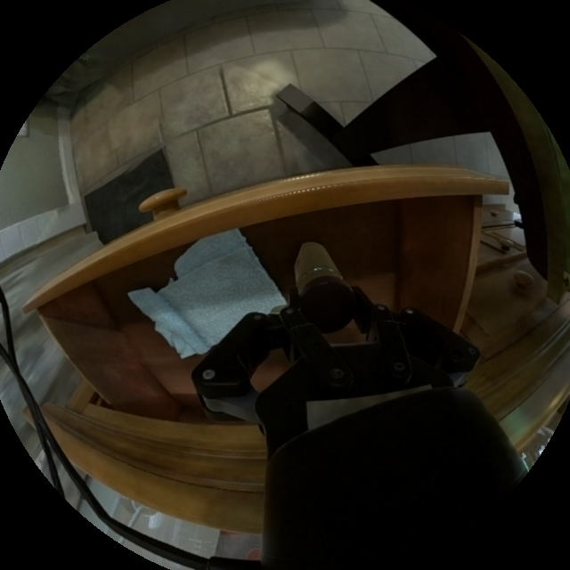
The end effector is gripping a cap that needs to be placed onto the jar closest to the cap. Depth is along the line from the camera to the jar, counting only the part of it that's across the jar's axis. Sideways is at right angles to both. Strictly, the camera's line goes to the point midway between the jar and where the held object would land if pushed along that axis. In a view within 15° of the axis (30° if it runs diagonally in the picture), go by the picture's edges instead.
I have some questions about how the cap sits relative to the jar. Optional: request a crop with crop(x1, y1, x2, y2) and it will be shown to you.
crop(270, 240, 380, 350)
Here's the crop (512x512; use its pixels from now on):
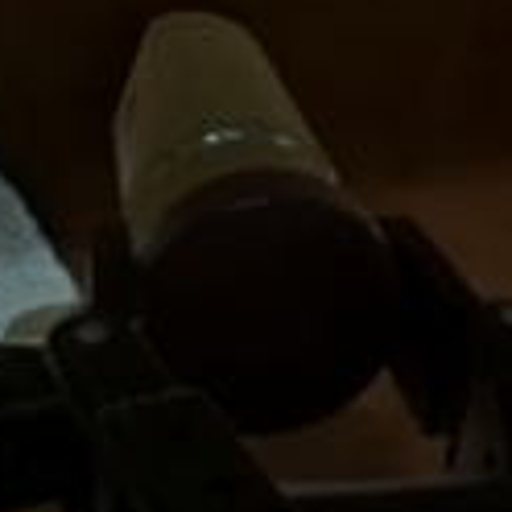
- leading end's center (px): (258, 289)
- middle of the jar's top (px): (250, 264)
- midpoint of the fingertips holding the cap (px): (250, 266)
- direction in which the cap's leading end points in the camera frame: [0.00, -0.42, 0.91]
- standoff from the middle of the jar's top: 9.4 mm
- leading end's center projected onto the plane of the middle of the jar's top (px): (249, 260)
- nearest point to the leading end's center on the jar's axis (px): (259, 293)
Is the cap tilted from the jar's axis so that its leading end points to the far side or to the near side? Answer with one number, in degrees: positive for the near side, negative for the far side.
-2.6
